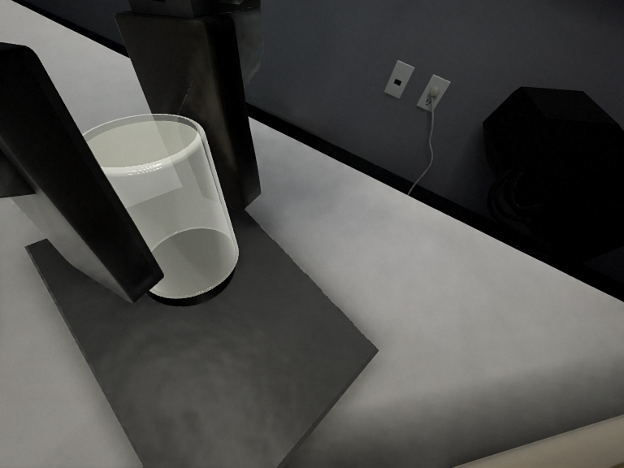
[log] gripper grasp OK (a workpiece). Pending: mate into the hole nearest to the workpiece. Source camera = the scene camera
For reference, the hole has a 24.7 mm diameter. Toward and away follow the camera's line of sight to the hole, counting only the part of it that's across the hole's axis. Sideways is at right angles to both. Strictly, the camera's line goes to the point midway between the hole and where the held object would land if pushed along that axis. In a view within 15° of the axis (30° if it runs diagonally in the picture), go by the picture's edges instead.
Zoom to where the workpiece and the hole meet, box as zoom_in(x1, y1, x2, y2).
zoom_in(50, 100, 350, 400)
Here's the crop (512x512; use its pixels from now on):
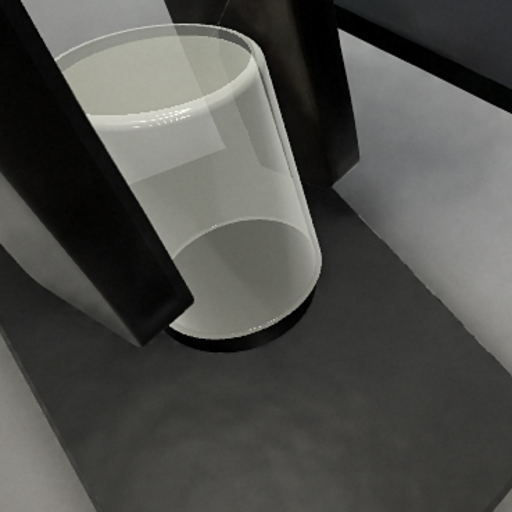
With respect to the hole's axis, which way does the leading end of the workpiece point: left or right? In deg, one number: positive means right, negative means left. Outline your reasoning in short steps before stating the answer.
Leading end at (241, 271)
30 mm back along its center line: (163, 91)
If it were straight, that would be at (212, 118)
The difference has a component of 44.0 px left
At about 10.65 px/mm, that's 44.0 / 10.65 = 4.1 mm
Its rear end leans asin(4.1 / 30) = 8° that way, so its leading end points right
Answer: 8
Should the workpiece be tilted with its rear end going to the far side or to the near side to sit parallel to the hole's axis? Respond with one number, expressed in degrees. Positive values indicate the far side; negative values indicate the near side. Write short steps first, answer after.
If it were straight, the workpiece would be seen about 32° from end-on
It's seen about 44° from end-on
Its rear end leans 44 - 32 = 12° to the far side, so its leading end points to the near side
Answer: -12
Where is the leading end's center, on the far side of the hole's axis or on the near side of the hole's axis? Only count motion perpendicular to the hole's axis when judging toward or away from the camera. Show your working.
Leading end at (241, 271), hole at (236, 279)
Gap along the axis ≈ 4.8 mm
Pushed straight in, it lands at (244, 286)
Its miss has a component of 9.1 px to the near side
Scale that way ≈ 5.38 px/mm
Offset = 9.1 / 5.38 = 1.7 mm
Answer: Near side
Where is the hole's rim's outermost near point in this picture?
(250, 349)
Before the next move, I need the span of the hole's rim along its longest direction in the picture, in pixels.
170
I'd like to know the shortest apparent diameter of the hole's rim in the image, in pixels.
132
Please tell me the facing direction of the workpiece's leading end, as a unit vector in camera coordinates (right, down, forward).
[-0.03, 0.70, 0.71]
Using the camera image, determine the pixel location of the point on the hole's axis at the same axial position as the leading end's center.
(233, 263)
